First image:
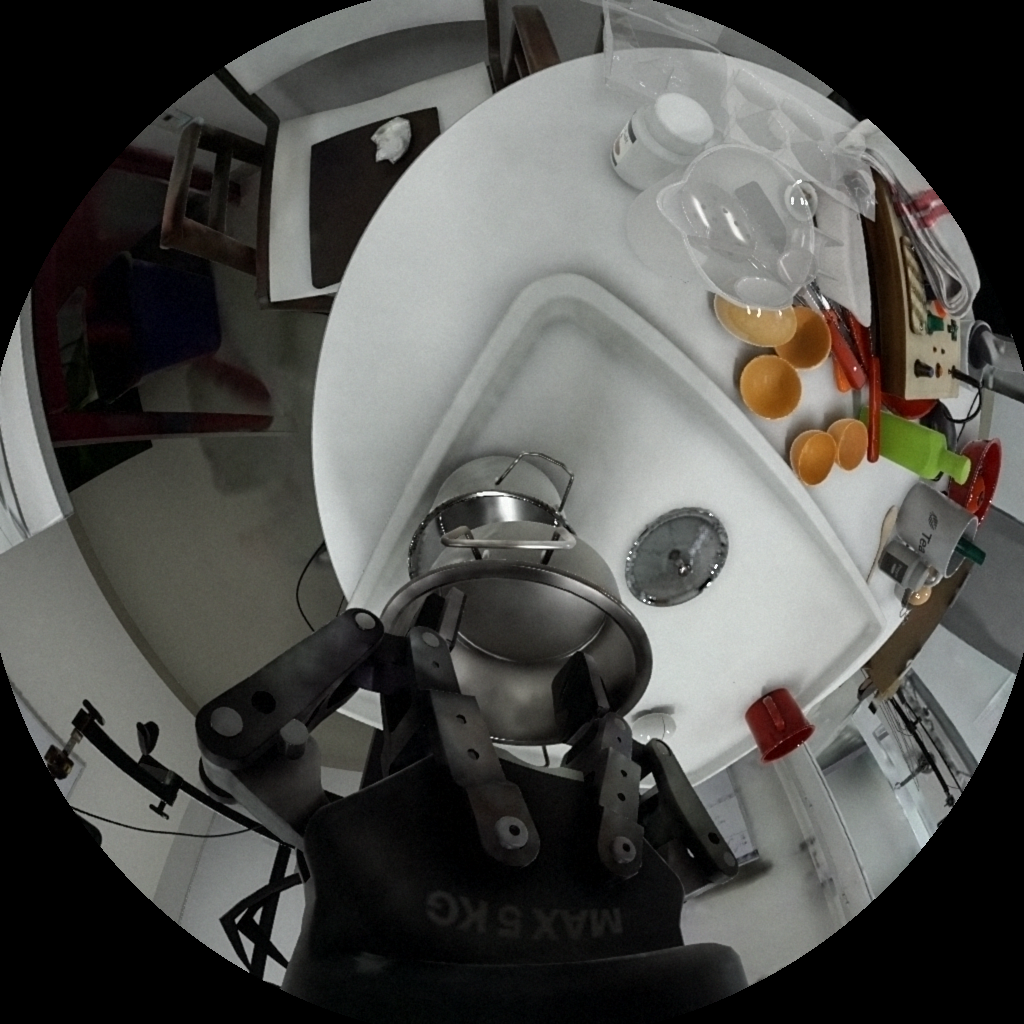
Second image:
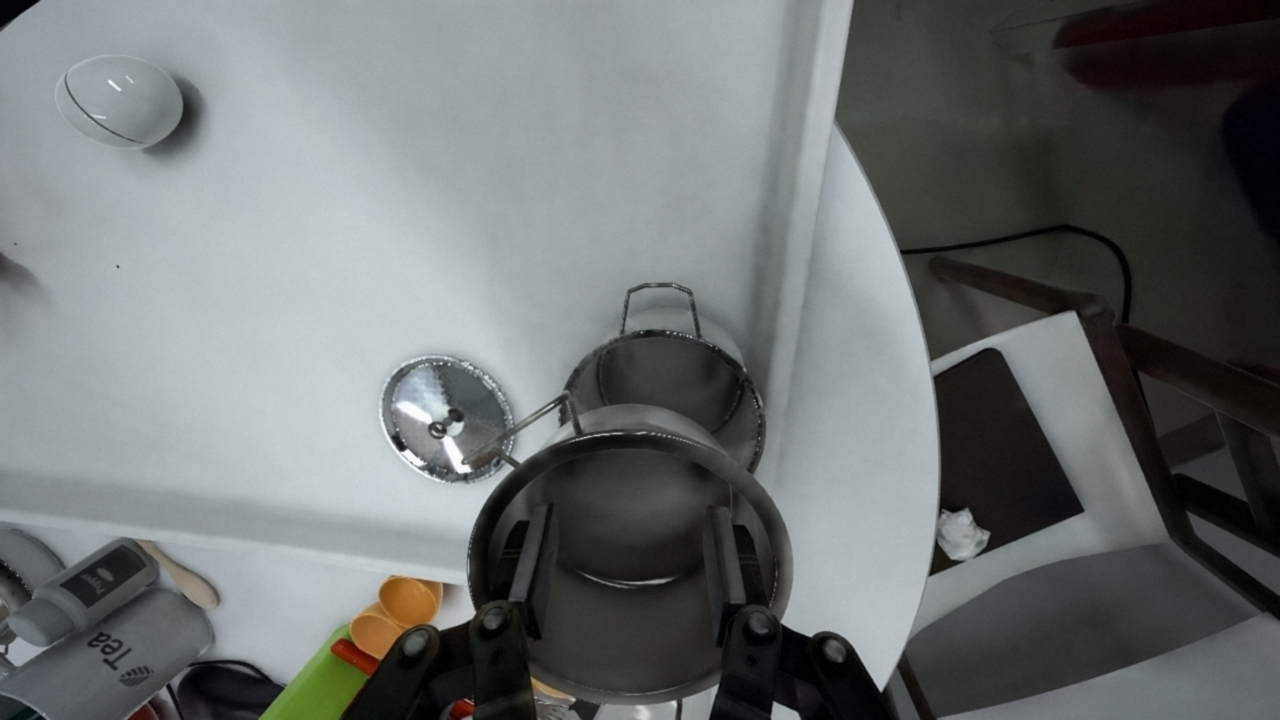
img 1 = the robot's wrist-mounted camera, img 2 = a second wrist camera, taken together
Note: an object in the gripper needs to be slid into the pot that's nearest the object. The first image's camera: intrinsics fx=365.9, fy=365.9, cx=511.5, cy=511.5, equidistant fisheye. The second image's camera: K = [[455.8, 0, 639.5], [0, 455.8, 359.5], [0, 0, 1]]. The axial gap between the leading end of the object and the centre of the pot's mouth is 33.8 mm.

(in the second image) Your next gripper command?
Tilt the object's tail end 6.8 degrees left and 4.6 degrees away from the camera, pivoting on its leading end. Shift the object 4.9 mm right and 15.0 mm towards the camera. Then push it straight in.
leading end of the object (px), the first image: (522, 602)
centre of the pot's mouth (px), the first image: (494, 573)
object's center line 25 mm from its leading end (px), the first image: (516, 641)
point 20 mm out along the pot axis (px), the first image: (493, 597)
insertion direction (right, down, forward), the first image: [-0.01, -0.44, 0.90]
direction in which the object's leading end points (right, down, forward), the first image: [0.13, -0.42, 0.90]
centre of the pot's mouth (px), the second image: (659, 431)
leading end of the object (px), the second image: (632, 500)
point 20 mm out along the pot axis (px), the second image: (655, 453)
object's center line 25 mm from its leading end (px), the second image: (631, 540)
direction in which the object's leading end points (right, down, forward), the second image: [0.00, -0.26, 0.96]
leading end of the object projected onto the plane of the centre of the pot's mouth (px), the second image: (643, 456)
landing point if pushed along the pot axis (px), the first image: (520, 560)
